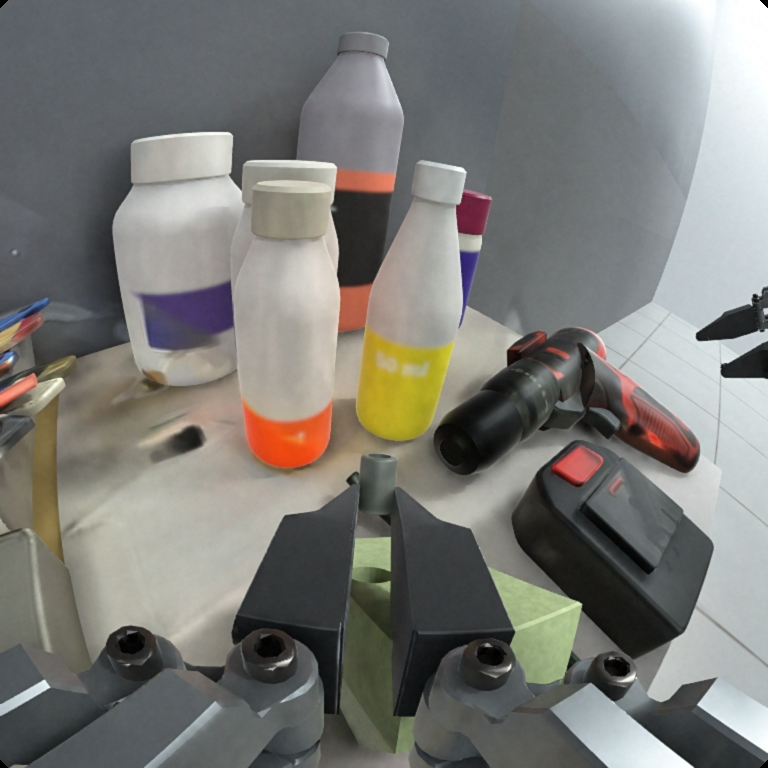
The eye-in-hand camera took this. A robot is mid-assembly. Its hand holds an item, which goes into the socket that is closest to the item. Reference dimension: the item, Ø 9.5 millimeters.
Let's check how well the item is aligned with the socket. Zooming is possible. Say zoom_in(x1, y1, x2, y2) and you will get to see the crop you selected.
zoom_in(280, 430, 490, 640)
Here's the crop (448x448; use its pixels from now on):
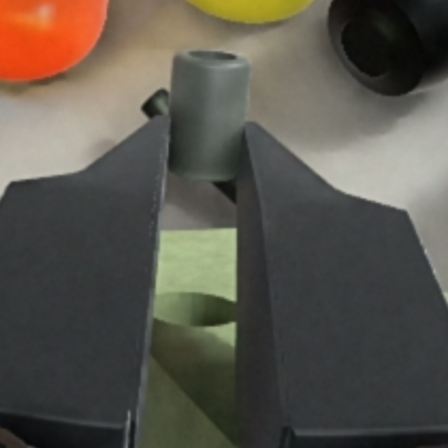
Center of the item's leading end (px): (202, 170)
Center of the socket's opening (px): (192, 308)
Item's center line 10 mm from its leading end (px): (209, 93)
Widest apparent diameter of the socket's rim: 102 px
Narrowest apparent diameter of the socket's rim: 34 px
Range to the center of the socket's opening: 9.9 cm
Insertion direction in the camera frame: [-0.08, 0.98, -0.16]
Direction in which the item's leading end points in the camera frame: [-0.09, 1.00, -0.01]
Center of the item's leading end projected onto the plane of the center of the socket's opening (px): (192, 294)
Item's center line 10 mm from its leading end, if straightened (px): (208, 91)
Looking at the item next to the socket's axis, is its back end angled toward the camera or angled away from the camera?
Toward
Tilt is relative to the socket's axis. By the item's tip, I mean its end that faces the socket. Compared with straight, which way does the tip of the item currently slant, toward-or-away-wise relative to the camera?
Away from the camera
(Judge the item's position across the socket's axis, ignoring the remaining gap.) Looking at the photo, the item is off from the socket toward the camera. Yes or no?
No
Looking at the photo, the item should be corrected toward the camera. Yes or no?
Yes
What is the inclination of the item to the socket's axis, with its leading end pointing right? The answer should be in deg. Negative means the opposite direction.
-1
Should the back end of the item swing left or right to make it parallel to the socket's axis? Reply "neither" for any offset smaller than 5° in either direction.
neither
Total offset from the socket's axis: 5 mm
